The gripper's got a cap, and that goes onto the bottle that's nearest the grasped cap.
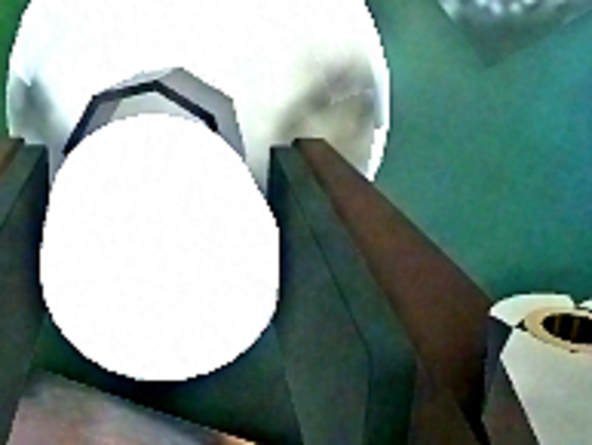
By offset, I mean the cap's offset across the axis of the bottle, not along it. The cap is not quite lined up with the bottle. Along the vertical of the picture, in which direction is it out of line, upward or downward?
Downward
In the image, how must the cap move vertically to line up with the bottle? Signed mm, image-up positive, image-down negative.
+6 mm
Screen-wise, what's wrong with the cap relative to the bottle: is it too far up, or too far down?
It's too far down on the screen.
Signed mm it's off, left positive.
-2 mm
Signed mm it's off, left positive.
-2 mm
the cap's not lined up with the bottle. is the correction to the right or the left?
to the left
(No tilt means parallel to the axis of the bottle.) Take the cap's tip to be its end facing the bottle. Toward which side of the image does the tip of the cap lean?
Left
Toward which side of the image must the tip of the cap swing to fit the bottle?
Right
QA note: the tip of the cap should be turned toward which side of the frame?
Right
